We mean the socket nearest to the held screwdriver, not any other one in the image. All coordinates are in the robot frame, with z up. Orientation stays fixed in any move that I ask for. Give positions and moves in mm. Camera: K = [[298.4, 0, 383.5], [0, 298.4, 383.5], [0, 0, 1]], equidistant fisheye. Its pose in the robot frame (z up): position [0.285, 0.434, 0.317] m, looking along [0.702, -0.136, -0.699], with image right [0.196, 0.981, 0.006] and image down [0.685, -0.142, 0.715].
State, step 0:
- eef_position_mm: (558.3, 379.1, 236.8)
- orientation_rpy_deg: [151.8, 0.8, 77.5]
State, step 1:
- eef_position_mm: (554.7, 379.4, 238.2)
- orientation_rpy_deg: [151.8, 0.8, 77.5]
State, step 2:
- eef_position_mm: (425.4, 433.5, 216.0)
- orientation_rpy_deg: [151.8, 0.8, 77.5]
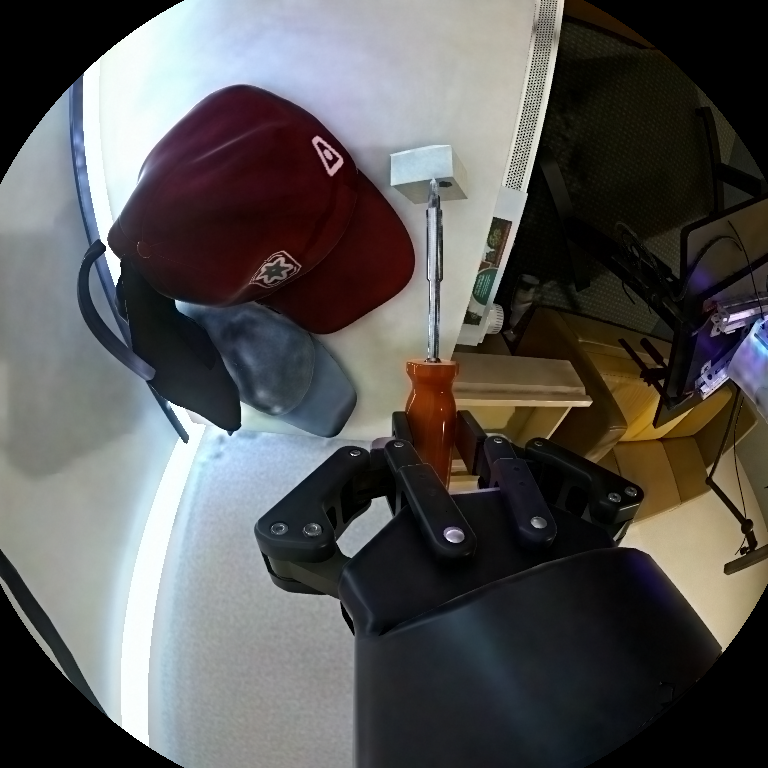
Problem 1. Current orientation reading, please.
[151.8, 0.8, 77.5]
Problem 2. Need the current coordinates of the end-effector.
(425.4, 433.5, 216.0)
